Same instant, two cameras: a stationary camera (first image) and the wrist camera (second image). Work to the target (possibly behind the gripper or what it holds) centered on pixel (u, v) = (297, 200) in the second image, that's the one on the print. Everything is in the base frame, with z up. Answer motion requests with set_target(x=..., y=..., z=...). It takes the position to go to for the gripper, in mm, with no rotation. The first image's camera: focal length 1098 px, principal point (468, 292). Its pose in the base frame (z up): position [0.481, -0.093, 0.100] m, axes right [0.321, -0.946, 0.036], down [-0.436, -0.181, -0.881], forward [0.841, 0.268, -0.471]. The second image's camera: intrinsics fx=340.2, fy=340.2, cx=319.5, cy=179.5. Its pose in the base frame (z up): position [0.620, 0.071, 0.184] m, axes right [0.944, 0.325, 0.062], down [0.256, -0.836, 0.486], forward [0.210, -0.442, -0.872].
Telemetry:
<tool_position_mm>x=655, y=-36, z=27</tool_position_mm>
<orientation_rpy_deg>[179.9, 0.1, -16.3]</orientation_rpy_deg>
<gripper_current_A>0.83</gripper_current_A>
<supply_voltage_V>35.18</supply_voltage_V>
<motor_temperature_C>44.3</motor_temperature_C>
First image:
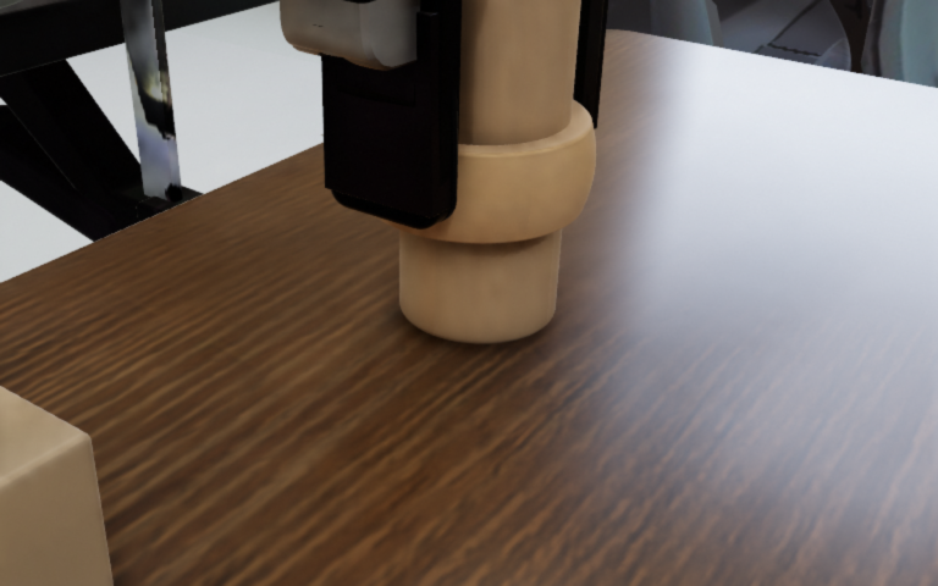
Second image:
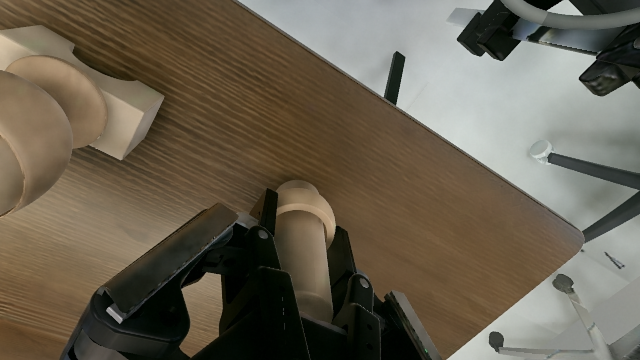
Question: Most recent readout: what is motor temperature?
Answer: 44.3 C
